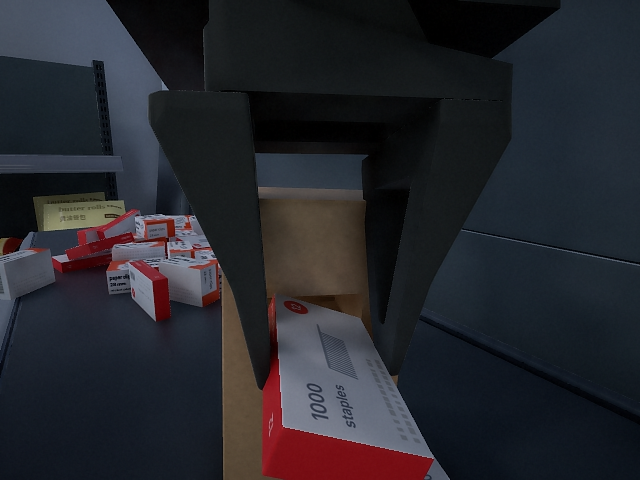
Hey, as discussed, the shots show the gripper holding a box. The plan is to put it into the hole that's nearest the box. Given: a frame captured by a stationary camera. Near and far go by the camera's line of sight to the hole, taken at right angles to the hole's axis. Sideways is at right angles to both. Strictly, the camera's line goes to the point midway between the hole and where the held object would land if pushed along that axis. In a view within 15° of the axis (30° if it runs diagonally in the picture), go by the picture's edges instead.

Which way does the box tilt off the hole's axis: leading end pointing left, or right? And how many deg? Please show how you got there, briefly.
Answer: Leading end at (312, 319)
50 mm back along its center line: (336, 410)
If it were straight, that would be at (356, 403)
The difference has a component of 20.9 px left
At about 3.88 px/mm, that's 20.9 / 3.88 = 5.4 mm
Its back end leans asin(5.4 / 50) = 6° that way, so its leading end points right
Answer: 6 degrees right
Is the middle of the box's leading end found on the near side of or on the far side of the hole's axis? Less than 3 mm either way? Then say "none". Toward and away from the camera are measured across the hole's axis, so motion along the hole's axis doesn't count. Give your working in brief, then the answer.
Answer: Leading end at (312, 319), hole at (311, 317)
Gap along the axis ≈ 2.1 mm
Pushed straight in, it lands at (311, 317)
Its miss has a component of 0.4 px to the near side
Scale that way ≈ 2.26 px/mm
Offset = 0.4 / 2.26 = 0.2 mm
Answer: none
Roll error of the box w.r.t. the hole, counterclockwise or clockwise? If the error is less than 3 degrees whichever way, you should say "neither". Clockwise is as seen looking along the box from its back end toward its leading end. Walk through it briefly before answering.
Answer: Across its leading end, its midline runs from (268, 307) to (354, 331)
Matched to the hole, that would run from (265, 320) to (357, 319)
So it's rolled about 18° clockwise
Answer: clockwise
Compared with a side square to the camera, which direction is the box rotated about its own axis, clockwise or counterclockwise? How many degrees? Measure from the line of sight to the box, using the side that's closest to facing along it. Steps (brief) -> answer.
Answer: Across its leading end, its midline runs from (268, 307) to (354, 331)
Square to the camera, that would run from (267, 332) to (357, 307)
So it's rolled about 34° clockwise
Answer: 34 degrees clockwise
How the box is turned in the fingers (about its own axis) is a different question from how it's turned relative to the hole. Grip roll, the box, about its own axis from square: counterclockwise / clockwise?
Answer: clockwise
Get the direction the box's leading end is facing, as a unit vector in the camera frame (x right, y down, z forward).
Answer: [-0.14, -0.26, 0.95]
